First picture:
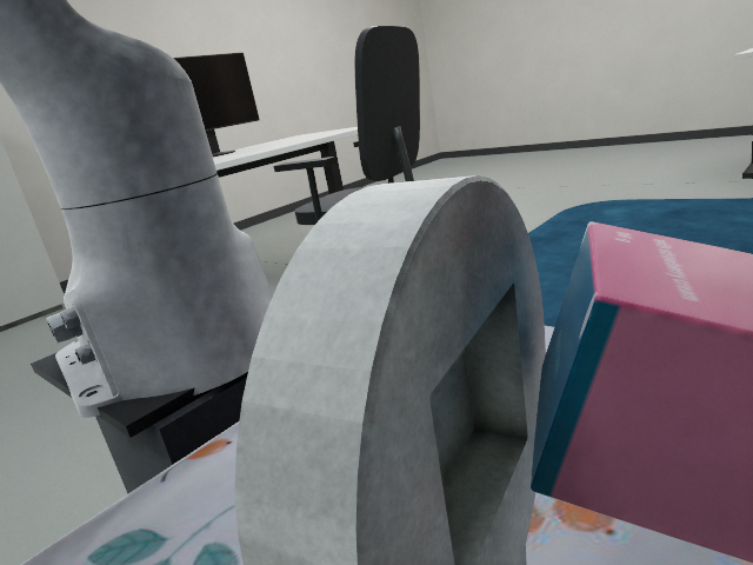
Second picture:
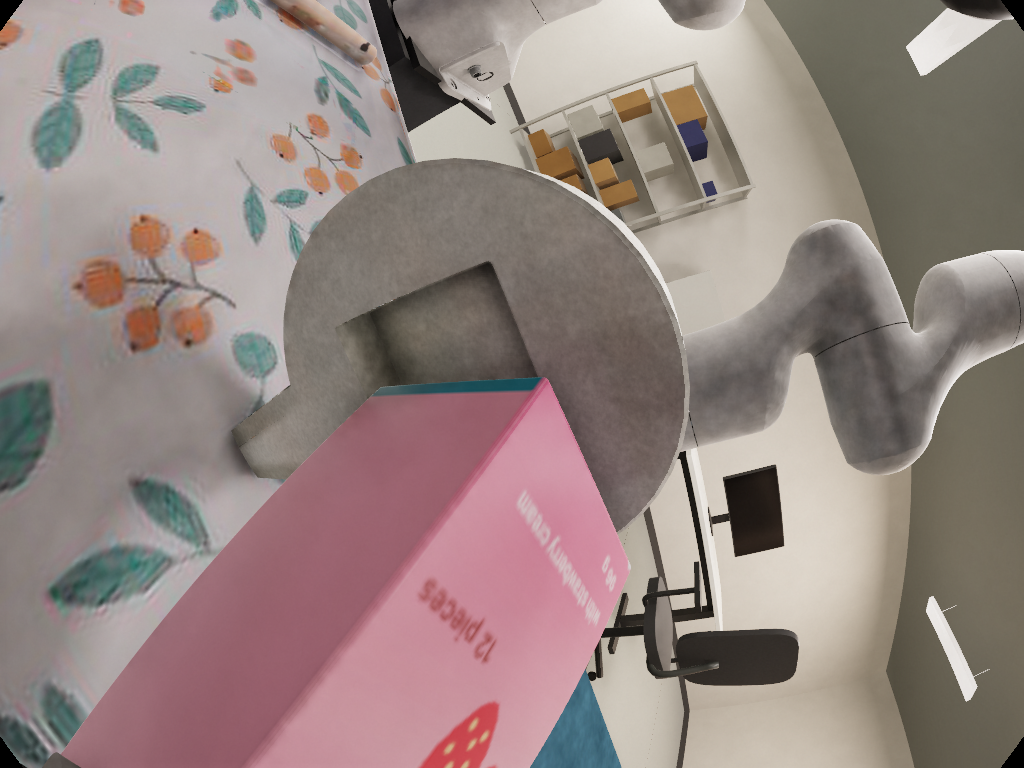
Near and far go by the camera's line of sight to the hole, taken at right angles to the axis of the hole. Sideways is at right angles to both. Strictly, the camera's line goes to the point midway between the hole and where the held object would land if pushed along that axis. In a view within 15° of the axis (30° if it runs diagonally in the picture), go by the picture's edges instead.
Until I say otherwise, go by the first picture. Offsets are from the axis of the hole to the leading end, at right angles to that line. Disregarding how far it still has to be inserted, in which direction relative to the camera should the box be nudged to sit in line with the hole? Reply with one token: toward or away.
toward
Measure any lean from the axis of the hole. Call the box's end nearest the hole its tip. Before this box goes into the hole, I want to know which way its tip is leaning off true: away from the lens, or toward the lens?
Toward the lens
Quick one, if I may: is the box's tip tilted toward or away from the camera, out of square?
Toward
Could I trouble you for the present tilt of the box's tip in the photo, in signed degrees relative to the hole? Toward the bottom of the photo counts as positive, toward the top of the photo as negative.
-10°
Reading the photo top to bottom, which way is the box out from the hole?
Toward the top
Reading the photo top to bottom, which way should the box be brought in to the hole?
Toward the bottom
